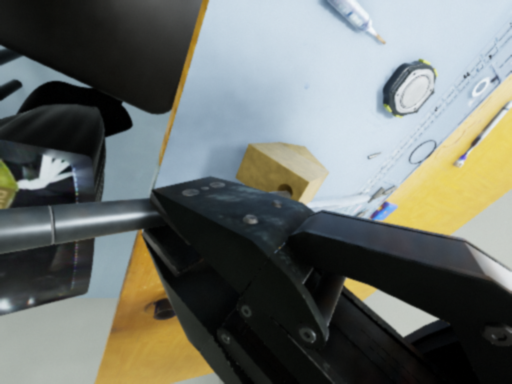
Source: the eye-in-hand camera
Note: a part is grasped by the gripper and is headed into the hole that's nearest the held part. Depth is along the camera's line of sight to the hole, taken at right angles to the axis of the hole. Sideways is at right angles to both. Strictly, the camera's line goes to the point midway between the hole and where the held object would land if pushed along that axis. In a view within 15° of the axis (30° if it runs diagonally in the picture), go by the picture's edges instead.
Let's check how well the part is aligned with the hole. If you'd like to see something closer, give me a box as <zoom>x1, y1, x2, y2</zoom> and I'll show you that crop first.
<zoom>240, 150, 340, 250</zoom>
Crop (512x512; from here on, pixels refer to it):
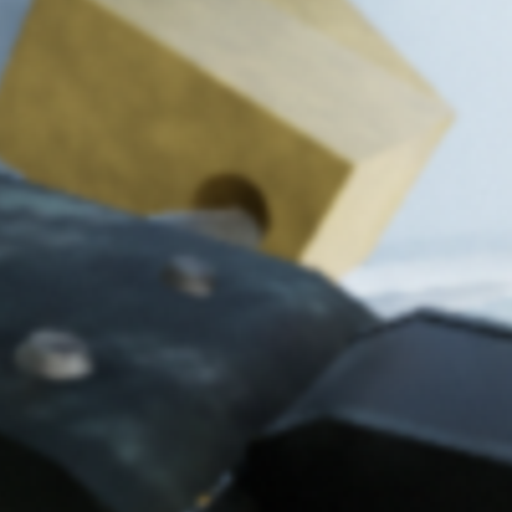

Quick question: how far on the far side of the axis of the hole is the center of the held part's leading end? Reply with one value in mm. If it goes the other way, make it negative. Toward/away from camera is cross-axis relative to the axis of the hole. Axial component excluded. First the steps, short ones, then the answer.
Leading end at (240, 235), hole at (229, 215)
Gap along the axis ≈ 5.4 mm
Pushed straight in, it lands at (258, 226)
Its miss has a component of 21.3 px closer to the camera
Scale that way ≈ 7.15 px/mm
Offset = 21.3 / 7.15 = 3.0 mm
So: -3.0

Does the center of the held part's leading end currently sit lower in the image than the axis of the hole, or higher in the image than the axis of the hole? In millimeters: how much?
2.9 mm lower
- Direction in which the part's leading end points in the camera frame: [0.68, -0.06, 0.74]
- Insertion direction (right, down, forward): [0.53, -0.21, 0.82]
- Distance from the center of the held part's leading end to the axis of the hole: 4.1 mm
